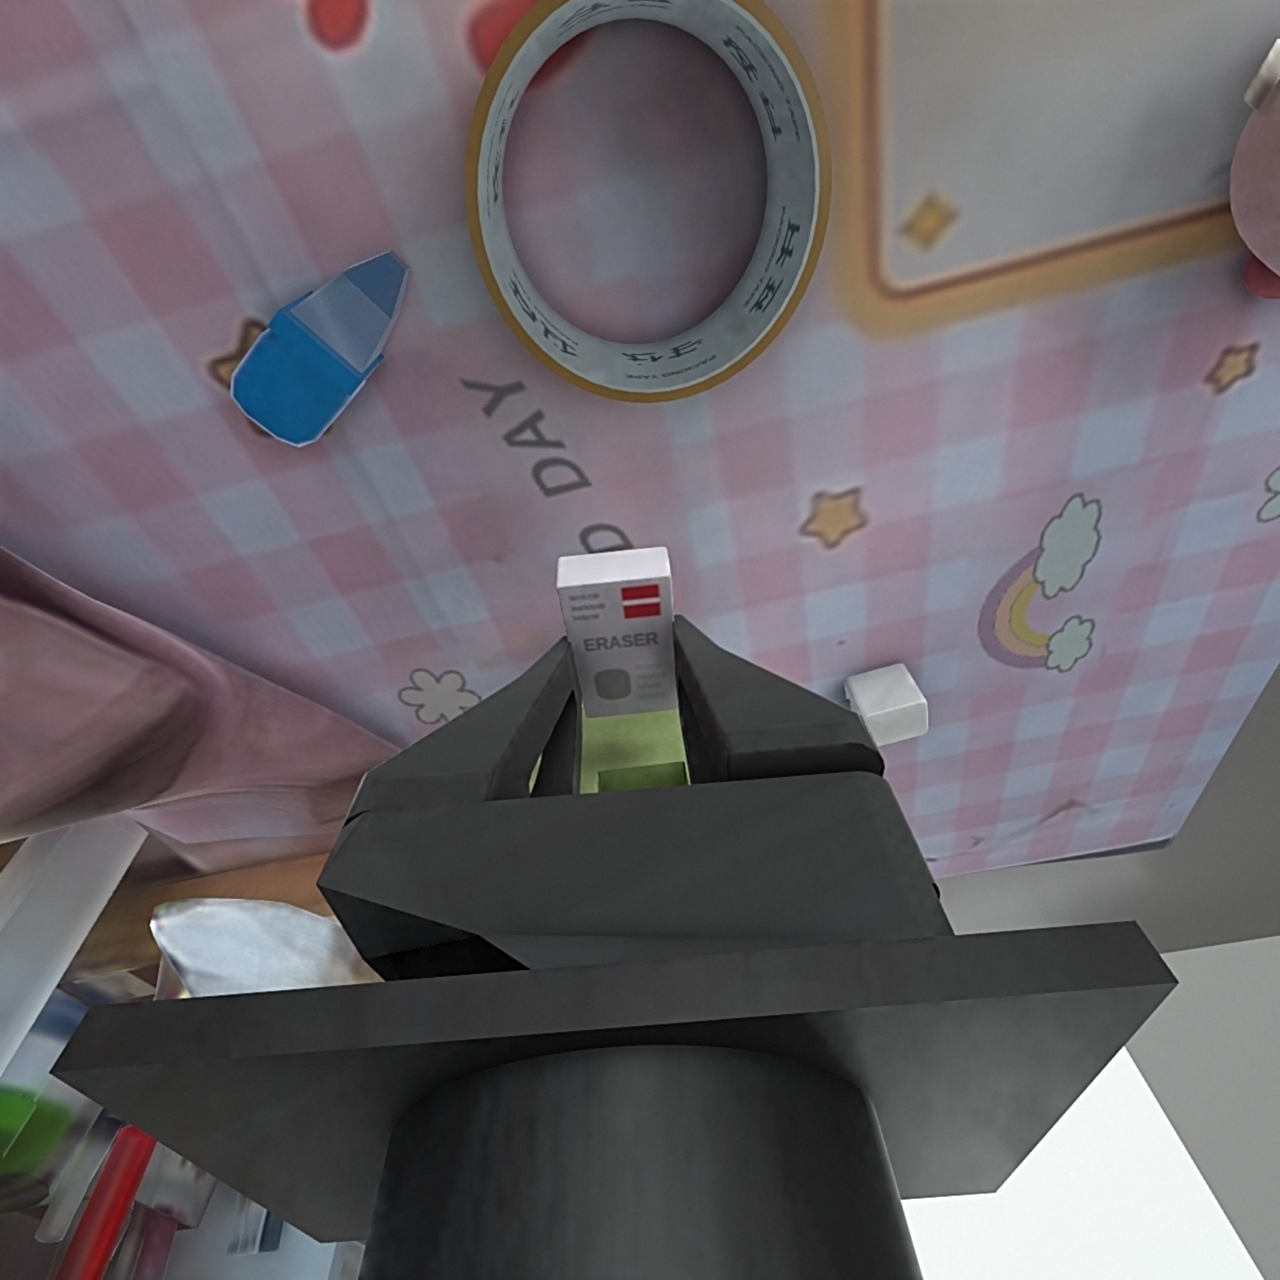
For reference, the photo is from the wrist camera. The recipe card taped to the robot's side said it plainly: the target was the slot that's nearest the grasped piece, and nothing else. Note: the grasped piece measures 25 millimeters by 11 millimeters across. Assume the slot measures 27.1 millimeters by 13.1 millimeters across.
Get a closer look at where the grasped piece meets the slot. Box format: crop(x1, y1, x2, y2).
crop(400, 440, 840, 880)
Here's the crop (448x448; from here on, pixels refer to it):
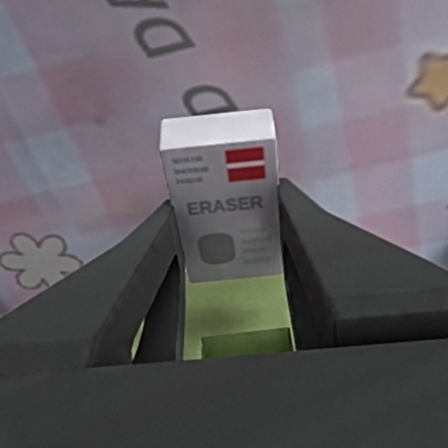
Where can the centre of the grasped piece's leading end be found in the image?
(235, 264)
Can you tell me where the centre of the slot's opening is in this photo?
(247, 349)
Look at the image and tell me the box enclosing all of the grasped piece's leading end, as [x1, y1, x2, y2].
[188, 244, 284, 284]
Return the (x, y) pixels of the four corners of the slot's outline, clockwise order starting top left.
(200, 337), (289, 326), (295, 362), (201, 373)
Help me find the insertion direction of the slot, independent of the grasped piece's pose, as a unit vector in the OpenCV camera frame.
[0.09, 0.77, 0.63]
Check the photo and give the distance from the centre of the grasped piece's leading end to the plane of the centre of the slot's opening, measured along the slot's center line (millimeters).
31.9 mm
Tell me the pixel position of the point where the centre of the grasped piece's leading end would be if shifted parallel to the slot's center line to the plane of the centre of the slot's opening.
(246, 340)
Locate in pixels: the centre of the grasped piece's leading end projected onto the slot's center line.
(236, 273)
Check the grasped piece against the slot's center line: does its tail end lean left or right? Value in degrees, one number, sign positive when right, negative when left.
0.1
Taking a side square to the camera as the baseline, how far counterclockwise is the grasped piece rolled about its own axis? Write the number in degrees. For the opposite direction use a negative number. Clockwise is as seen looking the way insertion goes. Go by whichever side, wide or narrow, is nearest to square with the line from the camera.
-3.1
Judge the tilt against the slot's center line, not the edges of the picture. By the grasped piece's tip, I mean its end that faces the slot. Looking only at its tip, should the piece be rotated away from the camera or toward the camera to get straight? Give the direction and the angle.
Toward the camera, 5.6°
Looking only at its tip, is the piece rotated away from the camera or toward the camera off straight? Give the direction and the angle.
Away from the camera, 5.6°
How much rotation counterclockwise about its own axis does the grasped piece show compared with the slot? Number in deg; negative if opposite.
-1.1
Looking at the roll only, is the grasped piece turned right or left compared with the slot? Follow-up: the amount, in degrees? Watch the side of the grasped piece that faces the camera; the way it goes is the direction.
Left, 1.1°
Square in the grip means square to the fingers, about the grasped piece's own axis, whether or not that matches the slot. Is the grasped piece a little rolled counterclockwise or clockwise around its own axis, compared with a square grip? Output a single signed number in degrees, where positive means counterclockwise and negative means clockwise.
1.0
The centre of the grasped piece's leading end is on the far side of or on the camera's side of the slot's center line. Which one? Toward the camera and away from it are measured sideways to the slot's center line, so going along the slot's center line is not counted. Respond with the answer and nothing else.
Far side
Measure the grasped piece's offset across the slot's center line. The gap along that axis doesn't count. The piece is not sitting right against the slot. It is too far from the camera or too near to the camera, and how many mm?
Too far from the camera, by 3.4 mm.
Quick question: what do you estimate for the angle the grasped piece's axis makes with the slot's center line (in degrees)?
5.6°
